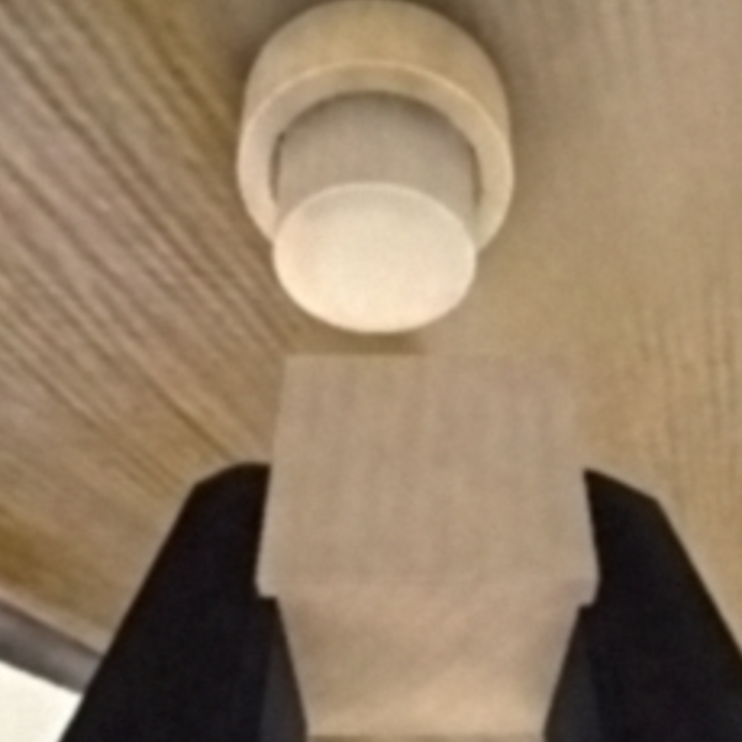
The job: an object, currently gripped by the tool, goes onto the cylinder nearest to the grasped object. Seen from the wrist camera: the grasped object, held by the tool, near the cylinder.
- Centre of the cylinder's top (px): (375, 267)
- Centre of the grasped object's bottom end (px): (427, 451)
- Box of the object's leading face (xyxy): [286, 352, 566, 530]
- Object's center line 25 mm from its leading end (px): (428, 630)
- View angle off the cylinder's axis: 45 degrees
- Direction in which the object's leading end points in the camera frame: [-0.02, -0.79, 0.61]
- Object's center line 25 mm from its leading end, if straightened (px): (430, 650)
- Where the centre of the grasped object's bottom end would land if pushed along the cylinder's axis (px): (423, 222)

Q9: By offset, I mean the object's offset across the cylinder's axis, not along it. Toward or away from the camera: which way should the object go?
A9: Away from the camera

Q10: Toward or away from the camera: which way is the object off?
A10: Toward the camera

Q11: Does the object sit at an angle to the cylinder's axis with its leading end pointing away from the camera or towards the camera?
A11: Away

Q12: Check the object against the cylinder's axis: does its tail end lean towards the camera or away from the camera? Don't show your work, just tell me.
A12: Towards
